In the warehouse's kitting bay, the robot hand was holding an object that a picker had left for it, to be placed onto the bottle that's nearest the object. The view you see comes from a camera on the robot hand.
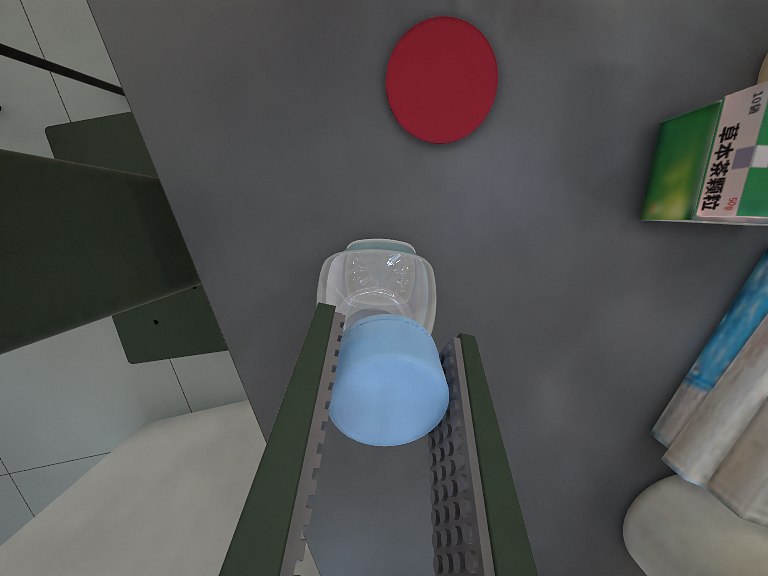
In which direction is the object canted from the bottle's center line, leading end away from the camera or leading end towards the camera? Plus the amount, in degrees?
Towards, 13°
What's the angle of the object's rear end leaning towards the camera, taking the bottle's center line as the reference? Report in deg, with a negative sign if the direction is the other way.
-13
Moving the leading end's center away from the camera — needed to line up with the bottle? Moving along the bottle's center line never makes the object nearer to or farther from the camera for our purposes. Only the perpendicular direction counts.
Yes
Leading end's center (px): (384, 358)
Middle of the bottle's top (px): (374, 325)
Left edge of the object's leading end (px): (332, 357)
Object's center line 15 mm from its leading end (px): (387, 395)
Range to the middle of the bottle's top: 13.2 cm
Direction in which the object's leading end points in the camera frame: [-0.05, -0.43, 0.90]
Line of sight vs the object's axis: 38°
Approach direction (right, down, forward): [0.01, -0.22, 0.98]
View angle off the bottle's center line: 19°
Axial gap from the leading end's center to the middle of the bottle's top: 38 mm
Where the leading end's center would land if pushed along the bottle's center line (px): (385, 318)
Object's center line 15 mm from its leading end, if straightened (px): (384, 383)
